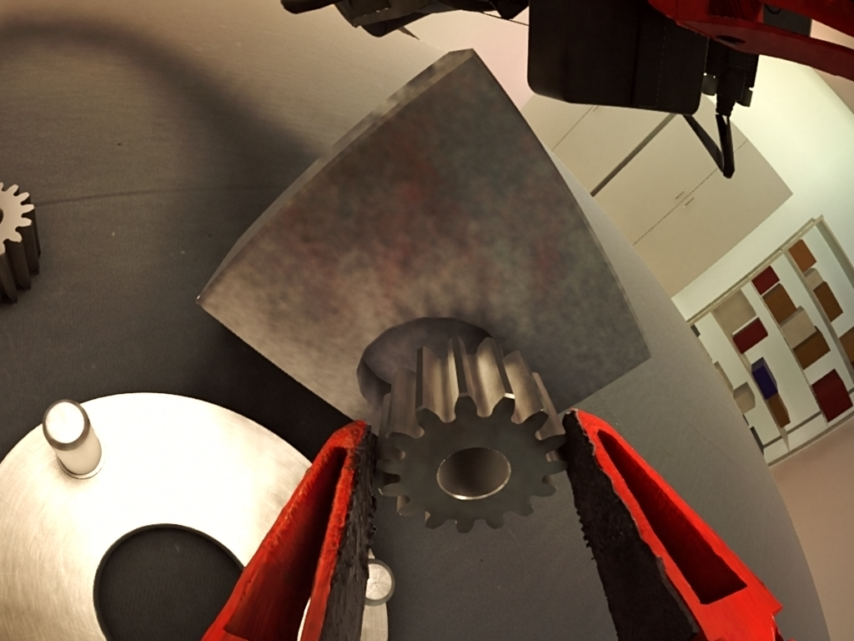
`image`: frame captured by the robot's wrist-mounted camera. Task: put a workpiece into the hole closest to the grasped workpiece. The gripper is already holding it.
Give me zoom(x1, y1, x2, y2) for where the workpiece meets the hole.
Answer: zoom(250, 230, 630, 610)
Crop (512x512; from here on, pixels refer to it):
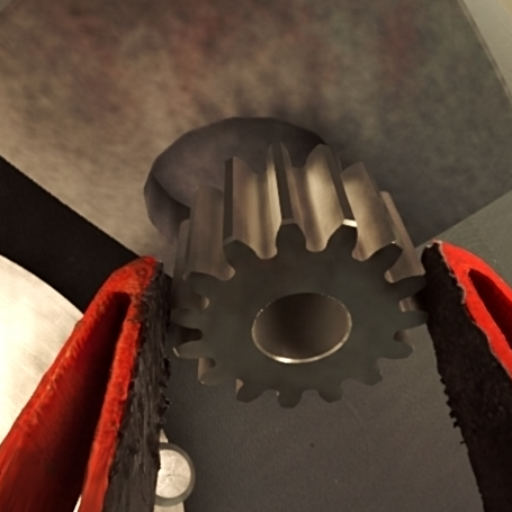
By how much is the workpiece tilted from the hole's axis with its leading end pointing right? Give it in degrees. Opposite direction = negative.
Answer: 2
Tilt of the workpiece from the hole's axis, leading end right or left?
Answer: right
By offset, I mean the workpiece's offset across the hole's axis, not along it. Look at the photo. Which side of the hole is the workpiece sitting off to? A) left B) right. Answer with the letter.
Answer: B
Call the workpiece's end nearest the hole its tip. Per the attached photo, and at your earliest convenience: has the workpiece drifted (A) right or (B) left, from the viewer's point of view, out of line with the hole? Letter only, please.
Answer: A
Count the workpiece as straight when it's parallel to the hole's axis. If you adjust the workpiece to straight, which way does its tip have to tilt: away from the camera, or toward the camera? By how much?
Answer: Toward the camera, 14 degrees
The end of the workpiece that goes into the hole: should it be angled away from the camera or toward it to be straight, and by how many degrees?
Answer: Toward the camera, 14°
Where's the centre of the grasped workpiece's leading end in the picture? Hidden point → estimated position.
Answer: [289, 238]
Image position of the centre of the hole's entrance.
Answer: [245, 198]
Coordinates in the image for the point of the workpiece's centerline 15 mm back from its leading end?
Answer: [296, 288]
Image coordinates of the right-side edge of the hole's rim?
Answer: [345, 182]
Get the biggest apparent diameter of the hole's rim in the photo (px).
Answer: 201
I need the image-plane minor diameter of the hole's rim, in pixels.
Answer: 145
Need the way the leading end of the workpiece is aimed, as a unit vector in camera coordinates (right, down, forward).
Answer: [-0.01, -0.39, 0.92]
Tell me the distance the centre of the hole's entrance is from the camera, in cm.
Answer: 11.8 cm
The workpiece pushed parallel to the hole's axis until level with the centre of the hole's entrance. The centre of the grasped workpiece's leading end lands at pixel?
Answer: [280, 192]
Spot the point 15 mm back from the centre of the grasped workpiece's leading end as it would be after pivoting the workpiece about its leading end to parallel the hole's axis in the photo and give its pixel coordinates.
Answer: [300, 300]
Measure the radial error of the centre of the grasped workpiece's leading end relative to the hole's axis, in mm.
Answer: 7.6
